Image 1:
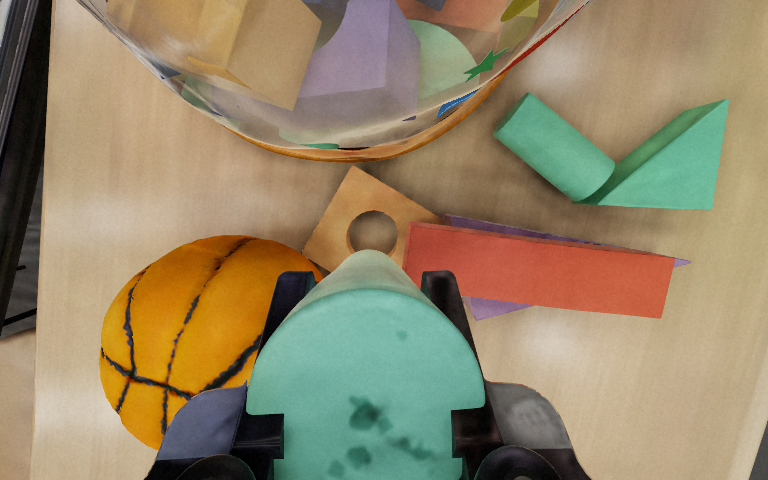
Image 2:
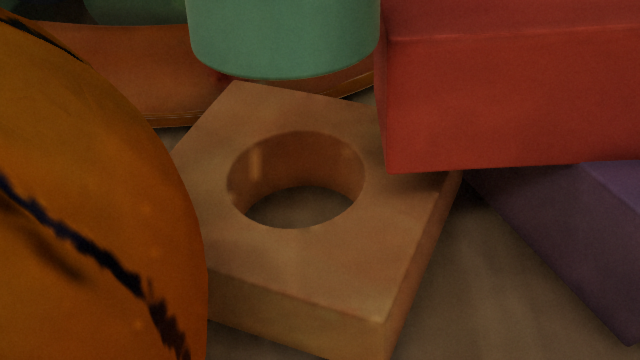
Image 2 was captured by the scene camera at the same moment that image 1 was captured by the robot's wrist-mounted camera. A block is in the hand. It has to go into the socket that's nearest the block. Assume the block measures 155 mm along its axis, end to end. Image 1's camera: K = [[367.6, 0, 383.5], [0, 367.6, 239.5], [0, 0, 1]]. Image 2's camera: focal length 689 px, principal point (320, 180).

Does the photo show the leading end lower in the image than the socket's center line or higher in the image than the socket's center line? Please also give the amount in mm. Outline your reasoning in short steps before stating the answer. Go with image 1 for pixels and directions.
Leading end at (369, 281), socket at (373, 238)
Gap along the axis ≈ 52.0 mm
Pushed straight in, it lands at (372, 264)
Its miss has a component of 26.2 px toward the bottom of the picture
Scale that way ≈ 1.39 px/mm
Offset = 26.2 / 1.39 = 18.8 mm
So: 18.8 mm lower
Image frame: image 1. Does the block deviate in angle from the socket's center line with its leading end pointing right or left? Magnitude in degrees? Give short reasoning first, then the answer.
Leading end at (369, 281)
50 mm back along its center line: (368, 295)
If it were straight, that would be at (364, 308)
The difference has a component of 4.2 px right
At about 2.27 px/mm, that's 4.2 / 2.27 = 1.9 mm
Its rear end leans asin(1.9 / 50) = 2° that way, so its leading end points left
So: 2° left
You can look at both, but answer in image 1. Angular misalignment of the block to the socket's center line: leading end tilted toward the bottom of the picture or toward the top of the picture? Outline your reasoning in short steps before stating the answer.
Leading end at (369, 281)
50 mm back along its center line: (368, 295)
If it were straight, that would be at (364, 308)
The difference has a component of 12.9 px toward the top of the picture
At about 2.2 px/mm, that's 12.9 / 2.2 = 5.9 mm
Its rear end leans asin(5.9 / 50) = 7° that way, so its leading end points toward the bottom of the picture
So: down
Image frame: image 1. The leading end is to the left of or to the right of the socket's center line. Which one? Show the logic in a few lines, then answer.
Leading end at (369, 281), socket at (373, 238)
Gap along the axis ≈ 52.0 mm
Pushed straight in, it lands at (372, 264)
Its miss has a component of 1.1 px left
Scale that way ≈ 1.4 px/mm
Offset = 1.1 / 1.4 = 0.8 mm
So: left
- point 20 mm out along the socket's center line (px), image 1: (372, 241)
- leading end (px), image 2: (285, 41)
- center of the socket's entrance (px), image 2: (297, 176)
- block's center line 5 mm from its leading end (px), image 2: (284, 17)
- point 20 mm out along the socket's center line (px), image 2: (291, 116)
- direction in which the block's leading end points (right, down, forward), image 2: [0.03, 0.82, 0.56]
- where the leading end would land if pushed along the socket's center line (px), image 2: (303, 225)
